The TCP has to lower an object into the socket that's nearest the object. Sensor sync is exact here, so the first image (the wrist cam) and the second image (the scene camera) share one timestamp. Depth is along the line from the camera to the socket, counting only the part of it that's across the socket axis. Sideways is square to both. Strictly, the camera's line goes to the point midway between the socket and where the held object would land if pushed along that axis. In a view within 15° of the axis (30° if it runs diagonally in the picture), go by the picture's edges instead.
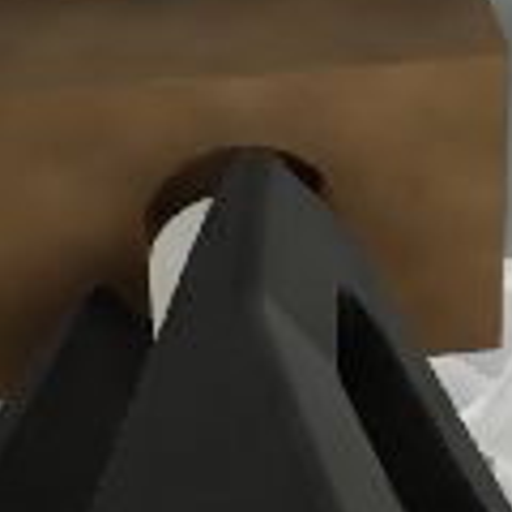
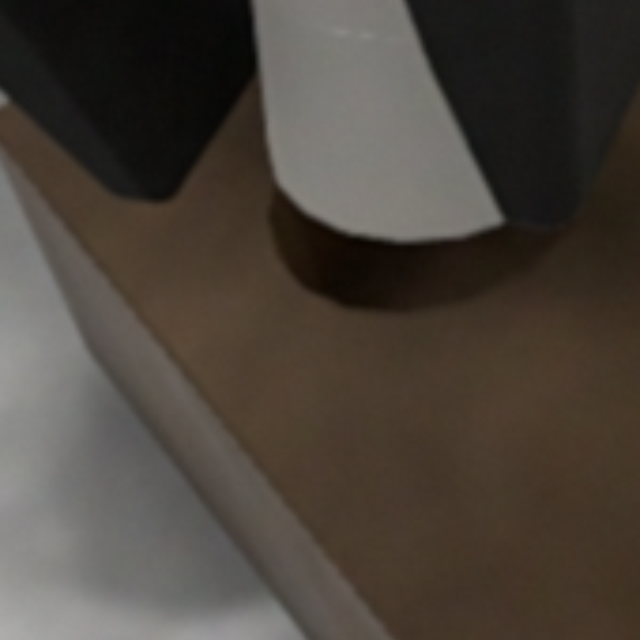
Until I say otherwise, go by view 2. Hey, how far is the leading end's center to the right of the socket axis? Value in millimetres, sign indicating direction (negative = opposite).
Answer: 0.4
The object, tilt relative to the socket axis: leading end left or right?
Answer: left
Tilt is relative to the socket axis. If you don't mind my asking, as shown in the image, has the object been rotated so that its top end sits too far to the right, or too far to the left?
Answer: Its top end sits 12° too far to the right.
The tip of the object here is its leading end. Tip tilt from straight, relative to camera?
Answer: 5° toward the camera.
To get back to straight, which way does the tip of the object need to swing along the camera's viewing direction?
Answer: Away from the camera
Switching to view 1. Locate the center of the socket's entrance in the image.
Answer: [241, 230]
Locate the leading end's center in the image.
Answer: [241, 251]
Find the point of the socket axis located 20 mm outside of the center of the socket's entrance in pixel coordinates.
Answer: [266, 370]
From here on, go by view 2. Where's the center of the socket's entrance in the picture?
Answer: [433, 179]
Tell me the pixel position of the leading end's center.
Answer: [430, 144]
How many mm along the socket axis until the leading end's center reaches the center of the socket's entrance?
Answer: 2.7 mm
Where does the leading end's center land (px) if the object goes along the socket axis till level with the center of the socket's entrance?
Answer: [441, 178]
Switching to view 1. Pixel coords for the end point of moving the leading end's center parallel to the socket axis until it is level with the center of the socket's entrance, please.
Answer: [238, 234]
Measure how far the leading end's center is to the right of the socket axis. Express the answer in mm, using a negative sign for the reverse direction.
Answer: -0.3
